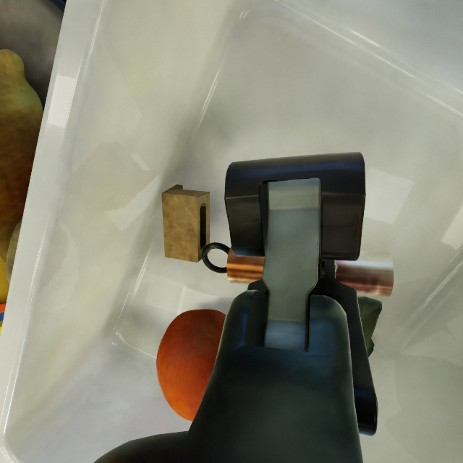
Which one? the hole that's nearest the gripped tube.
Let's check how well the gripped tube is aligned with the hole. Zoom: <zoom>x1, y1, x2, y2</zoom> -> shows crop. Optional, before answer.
<zoom>150, 180, 330, 360</zoom>
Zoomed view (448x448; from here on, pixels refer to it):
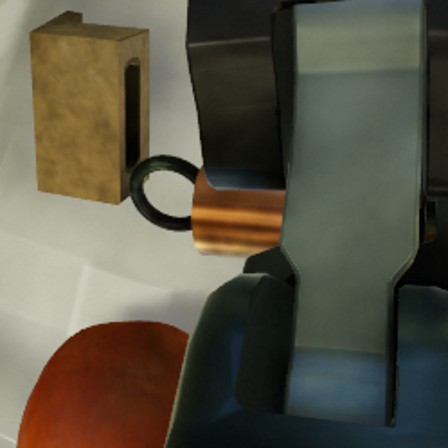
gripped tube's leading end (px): (129, 191)
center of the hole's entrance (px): (132, 116)
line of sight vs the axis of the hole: 66 degrees
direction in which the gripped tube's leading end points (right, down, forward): [-0.95, -0.03, 0.31]
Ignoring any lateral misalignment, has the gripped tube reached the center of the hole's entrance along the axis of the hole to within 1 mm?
yes
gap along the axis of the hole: 0.9 mm
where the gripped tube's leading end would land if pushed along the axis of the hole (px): (126, 190)
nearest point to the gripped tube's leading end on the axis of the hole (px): (135, 116)
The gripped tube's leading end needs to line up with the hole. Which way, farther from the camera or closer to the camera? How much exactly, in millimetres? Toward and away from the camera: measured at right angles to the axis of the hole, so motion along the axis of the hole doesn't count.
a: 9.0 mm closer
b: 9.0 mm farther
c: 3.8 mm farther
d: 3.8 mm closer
d
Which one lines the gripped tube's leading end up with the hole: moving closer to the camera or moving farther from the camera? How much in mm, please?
3.8 mm closer
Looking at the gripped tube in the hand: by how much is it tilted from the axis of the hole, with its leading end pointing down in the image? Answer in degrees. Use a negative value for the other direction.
5
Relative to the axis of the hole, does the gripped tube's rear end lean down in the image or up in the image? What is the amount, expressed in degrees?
5 degrees up
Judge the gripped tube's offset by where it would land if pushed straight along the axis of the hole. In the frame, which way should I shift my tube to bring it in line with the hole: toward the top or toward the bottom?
top
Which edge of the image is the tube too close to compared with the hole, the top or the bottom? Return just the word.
bottom
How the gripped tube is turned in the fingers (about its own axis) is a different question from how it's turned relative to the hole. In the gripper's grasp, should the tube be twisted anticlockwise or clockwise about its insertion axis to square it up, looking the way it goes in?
Clockwise
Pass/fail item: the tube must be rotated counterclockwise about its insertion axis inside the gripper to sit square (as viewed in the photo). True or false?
False
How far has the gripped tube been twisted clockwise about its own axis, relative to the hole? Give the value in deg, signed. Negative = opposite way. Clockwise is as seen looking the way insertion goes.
-15
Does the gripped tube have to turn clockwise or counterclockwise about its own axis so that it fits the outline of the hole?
clockwise
